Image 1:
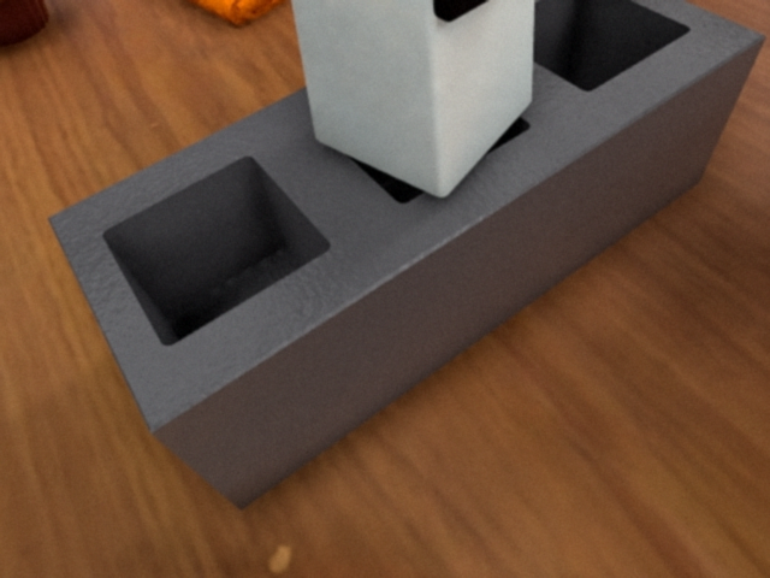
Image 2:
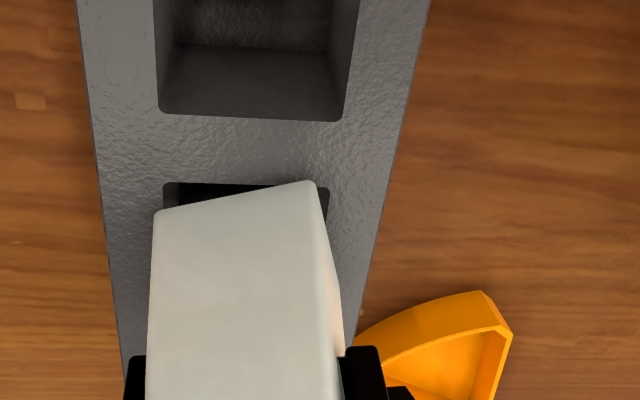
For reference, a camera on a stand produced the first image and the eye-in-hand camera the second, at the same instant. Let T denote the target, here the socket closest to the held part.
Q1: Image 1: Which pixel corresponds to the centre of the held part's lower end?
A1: (423, 122)
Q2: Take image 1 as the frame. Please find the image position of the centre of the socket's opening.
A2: (418, 123)
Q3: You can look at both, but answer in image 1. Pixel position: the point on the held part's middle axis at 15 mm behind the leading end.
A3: (418, 62)
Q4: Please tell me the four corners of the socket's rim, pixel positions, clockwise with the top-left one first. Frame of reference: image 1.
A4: (310, 121), (431, 57), (534, 126), (401, 206)
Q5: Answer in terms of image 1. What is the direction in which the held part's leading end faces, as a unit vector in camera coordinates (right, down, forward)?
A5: [0.11, 0.56, 0.82]
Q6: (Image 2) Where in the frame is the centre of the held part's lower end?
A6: (252, 250)
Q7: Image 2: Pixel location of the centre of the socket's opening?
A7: (245, 246)
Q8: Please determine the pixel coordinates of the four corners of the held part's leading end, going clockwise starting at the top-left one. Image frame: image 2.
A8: (151, 209), (313, 175), (339, 286), (201, 314)
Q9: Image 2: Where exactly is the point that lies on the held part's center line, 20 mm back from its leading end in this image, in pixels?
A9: (254, 318)
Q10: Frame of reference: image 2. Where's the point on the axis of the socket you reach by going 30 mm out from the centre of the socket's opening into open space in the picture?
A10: (245, 351)
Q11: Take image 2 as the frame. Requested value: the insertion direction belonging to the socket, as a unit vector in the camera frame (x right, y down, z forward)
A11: [-0.10, -0.62, 0.78]
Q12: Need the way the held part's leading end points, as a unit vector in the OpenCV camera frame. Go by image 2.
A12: [-0.10, -0.63, 0.77]
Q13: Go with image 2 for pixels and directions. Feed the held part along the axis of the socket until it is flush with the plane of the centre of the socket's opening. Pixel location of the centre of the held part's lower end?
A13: (252, 246)
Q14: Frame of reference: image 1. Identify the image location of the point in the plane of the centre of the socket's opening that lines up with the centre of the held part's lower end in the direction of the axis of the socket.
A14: (423, 127)
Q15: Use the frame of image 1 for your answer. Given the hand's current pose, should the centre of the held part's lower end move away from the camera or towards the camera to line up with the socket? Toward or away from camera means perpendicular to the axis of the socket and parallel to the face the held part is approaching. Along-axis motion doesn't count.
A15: Away
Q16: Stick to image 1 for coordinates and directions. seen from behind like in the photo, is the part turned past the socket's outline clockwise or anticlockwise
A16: anticlockwise
